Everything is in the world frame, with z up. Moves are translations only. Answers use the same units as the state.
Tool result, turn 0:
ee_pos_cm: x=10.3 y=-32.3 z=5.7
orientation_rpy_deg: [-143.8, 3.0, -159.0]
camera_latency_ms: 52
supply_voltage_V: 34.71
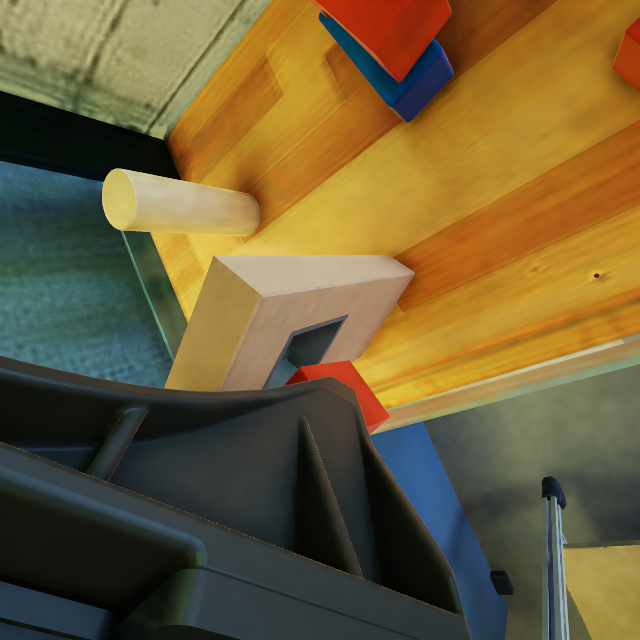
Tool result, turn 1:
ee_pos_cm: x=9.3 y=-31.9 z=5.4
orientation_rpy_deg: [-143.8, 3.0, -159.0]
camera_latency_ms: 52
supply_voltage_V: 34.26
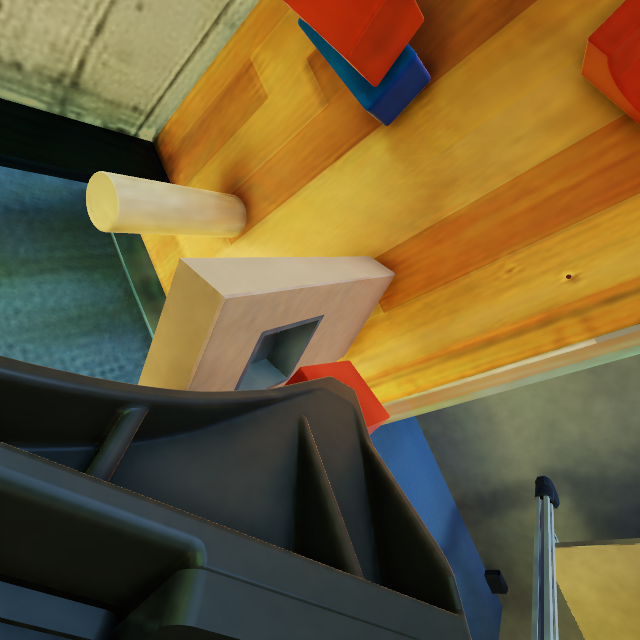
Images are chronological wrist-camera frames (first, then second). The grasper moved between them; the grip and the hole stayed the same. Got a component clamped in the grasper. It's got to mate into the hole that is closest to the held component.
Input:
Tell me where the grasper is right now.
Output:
x=9.3 y=-31.9 z=5.4
